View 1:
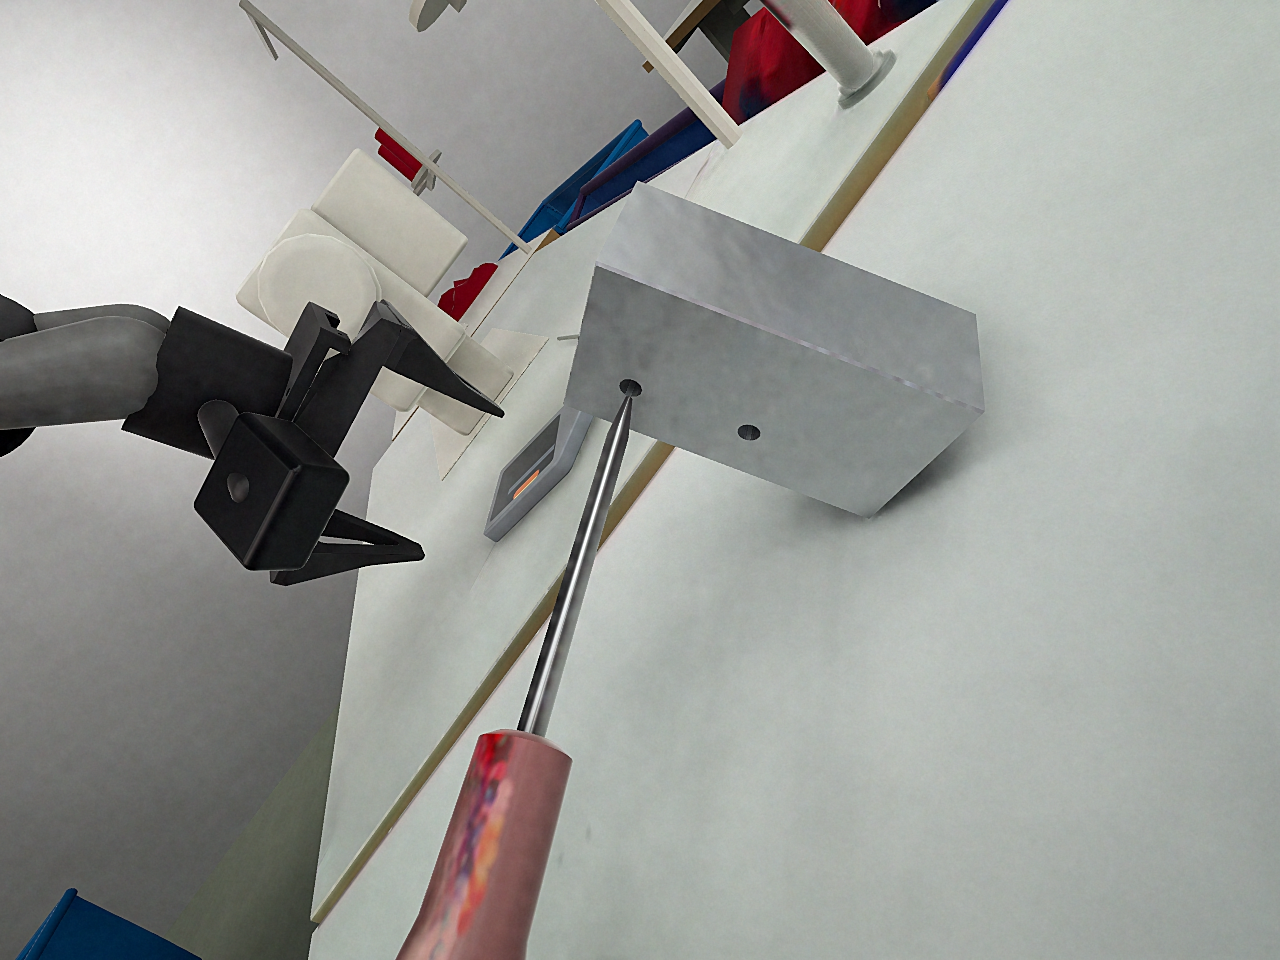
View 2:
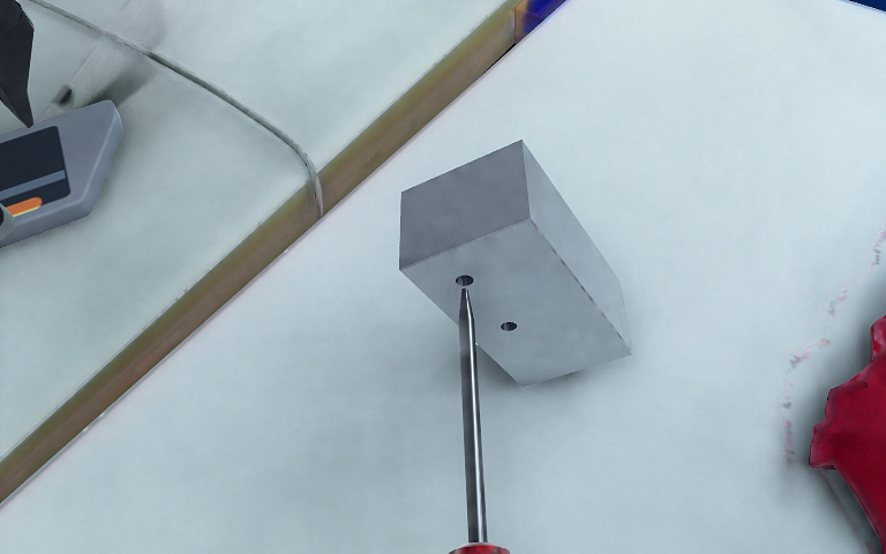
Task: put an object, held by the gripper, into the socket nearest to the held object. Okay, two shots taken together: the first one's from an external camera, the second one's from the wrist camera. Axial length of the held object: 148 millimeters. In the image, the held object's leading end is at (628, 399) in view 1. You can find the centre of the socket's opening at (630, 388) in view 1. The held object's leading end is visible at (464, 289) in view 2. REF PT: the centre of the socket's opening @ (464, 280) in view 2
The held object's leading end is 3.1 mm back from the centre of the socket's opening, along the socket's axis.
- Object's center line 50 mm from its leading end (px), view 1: (570, 598)
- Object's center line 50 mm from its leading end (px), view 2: (473, 450)
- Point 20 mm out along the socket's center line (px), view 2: (466, 336)
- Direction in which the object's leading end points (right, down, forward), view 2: [-0.03, -0.83, 0.56]
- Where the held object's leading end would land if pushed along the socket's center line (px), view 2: (464, 281)
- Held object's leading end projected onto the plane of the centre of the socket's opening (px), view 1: (632, 389)

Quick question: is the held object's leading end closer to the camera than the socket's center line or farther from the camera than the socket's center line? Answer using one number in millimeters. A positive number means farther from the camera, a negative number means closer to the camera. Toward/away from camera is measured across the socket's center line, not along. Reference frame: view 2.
1

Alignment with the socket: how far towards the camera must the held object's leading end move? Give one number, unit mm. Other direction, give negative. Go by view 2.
1

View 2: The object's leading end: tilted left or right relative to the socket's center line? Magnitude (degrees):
Left, 1 degree

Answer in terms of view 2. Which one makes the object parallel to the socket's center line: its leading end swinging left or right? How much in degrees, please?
Right, 1 degree

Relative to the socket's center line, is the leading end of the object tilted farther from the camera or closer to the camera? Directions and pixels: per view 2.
Closer

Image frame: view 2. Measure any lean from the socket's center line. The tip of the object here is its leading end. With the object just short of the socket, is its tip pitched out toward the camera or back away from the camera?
Out toward the camera

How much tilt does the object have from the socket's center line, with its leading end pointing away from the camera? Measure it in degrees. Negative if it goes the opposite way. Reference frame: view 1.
-1

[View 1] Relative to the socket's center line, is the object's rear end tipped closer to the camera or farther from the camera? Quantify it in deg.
Farther, 1 degree
